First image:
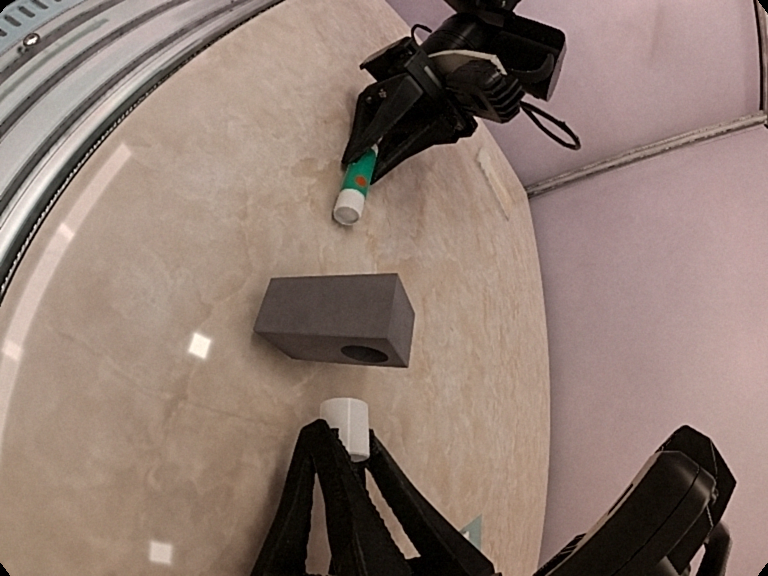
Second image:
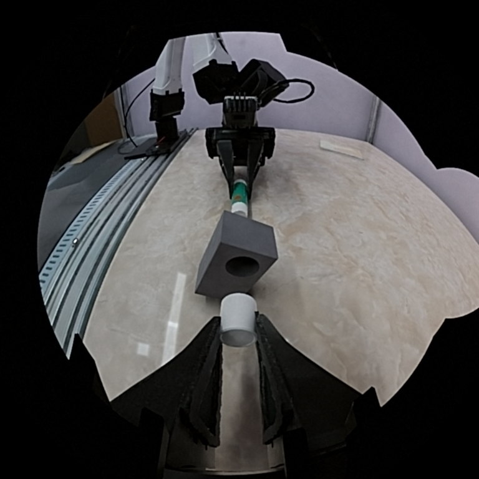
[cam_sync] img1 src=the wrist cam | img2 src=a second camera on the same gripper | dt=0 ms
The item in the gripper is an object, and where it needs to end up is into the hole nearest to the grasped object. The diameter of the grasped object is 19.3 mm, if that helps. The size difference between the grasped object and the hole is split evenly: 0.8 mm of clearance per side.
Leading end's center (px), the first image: (344, 406)
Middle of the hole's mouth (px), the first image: (364, 354)
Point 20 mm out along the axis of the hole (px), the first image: (355, 399)
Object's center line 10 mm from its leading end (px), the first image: (344, 429)
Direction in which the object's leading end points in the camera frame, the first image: [-0.06, -0.75, 0.66]
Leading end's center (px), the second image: (238, 305)
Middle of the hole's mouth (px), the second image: (242, 267)
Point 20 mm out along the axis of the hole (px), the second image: (242, 296)
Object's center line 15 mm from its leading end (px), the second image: (238, 327)
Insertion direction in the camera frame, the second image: [0.01, -0.71, 0.71]
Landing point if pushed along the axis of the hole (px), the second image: (239, 271)
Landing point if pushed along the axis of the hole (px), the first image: (354, 354)
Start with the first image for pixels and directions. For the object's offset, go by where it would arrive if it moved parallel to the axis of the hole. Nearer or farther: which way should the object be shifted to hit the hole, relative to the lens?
Nearer
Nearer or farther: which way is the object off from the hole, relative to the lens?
Farther
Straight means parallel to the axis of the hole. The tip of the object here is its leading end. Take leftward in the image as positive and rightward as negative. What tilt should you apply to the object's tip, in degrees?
-10.4°
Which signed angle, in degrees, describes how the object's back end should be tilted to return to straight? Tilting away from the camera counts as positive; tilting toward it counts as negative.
+12.7°
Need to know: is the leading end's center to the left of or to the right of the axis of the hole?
Left
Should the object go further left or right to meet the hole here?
right
